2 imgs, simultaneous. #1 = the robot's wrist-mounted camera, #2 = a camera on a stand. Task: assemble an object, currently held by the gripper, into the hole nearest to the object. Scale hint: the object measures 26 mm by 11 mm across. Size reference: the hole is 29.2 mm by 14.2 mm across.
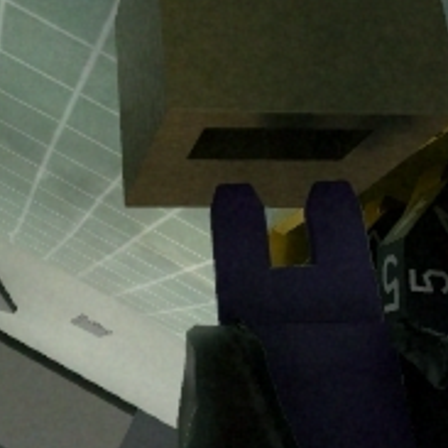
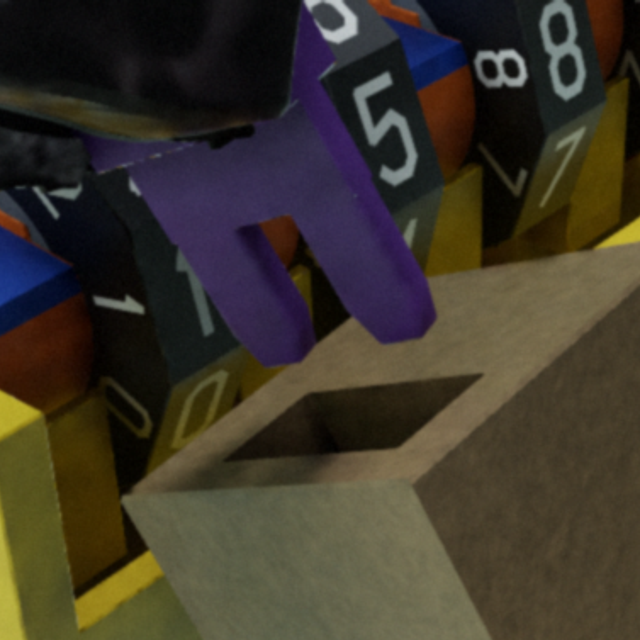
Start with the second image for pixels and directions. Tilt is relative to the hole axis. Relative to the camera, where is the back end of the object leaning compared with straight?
Toward the camera

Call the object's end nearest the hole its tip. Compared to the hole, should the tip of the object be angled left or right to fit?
Left.

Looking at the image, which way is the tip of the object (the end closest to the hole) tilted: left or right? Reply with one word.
right

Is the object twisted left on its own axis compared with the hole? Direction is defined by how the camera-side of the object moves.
no

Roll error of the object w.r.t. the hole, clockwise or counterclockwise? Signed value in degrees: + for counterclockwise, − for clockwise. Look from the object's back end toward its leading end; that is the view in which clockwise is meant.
+9

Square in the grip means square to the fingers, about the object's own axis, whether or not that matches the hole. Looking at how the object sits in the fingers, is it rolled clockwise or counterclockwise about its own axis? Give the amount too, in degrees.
counterclockwise, 9 degrees

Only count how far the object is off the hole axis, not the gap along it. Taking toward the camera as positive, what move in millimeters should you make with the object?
5 mm

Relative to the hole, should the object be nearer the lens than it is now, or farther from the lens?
Nearer
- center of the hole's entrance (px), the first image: (276, 145)
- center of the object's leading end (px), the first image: (280, 184)
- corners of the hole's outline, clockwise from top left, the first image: (204, 127), (376, 128), (341, 160), (185, 159)
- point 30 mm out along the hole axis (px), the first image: (298, 314)
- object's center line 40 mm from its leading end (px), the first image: (310, 411)
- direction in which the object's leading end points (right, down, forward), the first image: [0.03, -0.90, 0.44]
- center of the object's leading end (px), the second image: (350, 347)
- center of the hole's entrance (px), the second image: (349, 418)
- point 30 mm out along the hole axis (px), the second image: (208, 152)
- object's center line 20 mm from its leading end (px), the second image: (251, 181)
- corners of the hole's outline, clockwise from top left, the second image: (220, 462), (307, 393), (486, 372), (397, 448)
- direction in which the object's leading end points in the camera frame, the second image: [0.44, 0.74, 0.51]
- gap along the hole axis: 5 mm
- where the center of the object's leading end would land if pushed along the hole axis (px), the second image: (372, 390)
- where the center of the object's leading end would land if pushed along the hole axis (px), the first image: (277, 158)

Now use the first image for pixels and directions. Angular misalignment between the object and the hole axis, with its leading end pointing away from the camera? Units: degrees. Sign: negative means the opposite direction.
+6

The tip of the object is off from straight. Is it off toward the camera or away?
away
